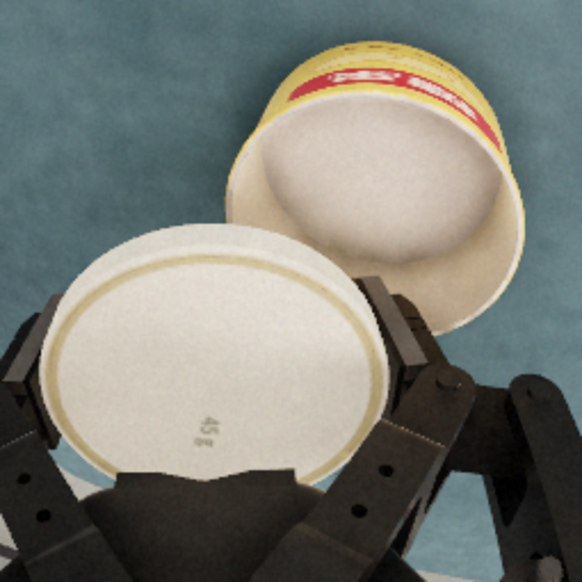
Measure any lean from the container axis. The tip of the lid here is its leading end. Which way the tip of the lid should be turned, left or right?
It should be turned to the right.

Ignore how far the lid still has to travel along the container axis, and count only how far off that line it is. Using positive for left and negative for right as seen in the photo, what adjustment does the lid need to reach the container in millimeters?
-25.9 mm

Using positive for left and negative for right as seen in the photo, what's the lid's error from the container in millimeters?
+25.9 mm

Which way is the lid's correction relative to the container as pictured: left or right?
Right

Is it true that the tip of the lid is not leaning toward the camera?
Yes

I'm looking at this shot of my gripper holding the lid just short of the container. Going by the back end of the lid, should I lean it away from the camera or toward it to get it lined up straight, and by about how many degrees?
Away from the camera, 11.3°

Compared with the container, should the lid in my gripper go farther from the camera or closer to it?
It should go closer to the camera.
